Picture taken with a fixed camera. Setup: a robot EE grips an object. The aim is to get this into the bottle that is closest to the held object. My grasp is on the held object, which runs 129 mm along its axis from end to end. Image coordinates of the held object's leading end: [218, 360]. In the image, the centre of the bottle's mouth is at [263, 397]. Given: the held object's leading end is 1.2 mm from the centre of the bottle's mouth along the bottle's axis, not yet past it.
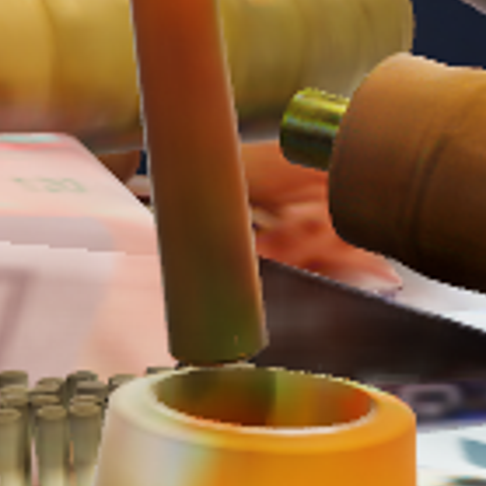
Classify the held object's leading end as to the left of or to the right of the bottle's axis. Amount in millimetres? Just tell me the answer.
3.3 mm left
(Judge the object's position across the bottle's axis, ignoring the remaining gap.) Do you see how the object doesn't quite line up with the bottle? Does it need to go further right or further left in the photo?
It needs to go further right.
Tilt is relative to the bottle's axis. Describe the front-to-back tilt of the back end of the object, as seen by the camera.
Leaning away from the camera
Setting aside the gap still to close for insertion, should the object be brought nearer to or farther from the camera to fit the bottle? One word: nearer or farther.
nearer
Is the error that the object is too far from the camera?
Yes
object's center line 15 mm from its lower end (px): [205, 143]
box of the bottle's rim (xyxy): [155, 368, 372, 429]
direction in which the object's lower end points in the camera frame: [0.05, 0.99, 0.16]
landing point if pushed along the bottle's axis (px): [217, 377]
